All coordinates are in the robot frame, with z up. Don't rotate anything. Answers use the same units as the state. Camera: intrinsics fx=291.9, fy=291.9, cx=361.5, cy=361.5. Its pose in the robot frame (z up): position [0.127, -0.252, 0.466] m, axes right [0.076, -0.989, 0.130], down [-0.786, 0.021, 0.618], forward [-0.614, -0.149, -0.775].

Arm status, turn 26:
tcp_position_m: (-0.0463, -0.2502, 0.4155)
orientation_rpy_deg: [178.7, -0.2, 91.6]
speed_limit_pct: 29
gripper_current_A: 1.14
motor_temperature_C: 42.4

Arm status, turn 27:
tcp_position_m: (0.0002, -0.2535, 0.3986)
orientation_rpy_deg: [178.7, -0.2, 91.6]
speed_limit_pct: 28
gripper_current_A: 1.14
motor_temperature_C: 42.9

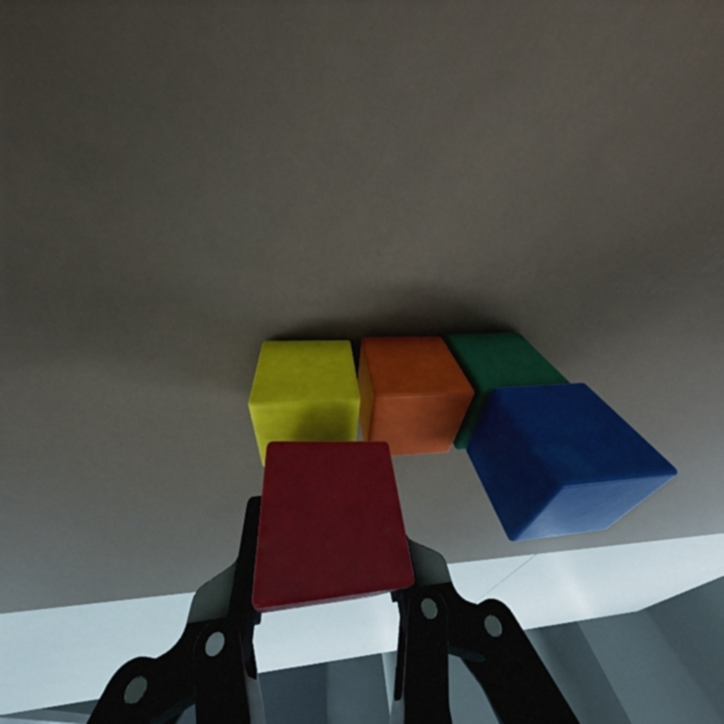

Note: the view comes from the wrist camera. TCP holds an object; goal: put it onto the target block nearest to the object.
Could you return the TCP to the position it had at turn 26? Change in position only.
(-0.0465, 0.0033, 0.0169)
